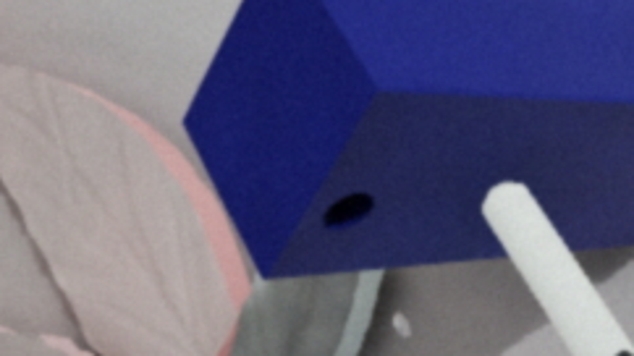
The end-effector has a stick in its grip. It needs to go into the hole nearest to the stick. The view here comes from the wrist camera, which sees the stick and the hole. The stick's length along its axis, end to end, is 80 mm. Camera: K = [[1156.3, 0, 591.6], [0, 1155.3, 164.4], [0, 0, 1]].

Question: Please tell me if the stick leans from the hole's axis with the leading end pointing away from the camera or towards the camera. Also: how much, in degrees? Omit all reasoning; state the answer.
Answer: 0 degrees
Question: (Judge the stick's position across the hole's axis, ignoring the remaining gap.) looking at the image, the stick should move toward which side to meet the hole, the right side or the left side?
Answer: the left side
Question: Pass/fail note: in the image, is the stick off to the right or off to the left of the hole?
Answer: Off to the right
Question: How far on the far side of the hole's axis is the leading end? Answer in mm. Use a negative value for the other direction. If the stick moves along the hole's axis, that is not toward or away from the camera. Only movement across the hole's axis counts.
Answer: -2.2
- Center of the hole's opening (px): (348, 211)
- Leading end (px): (499, 192)
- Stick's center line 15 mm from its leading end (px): (553, 274)
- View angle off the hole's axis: 58 degrees
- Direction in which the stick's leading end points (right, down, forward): [-0.51, -0.72, 0.47]
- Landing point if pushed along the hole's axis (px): (460, 134)
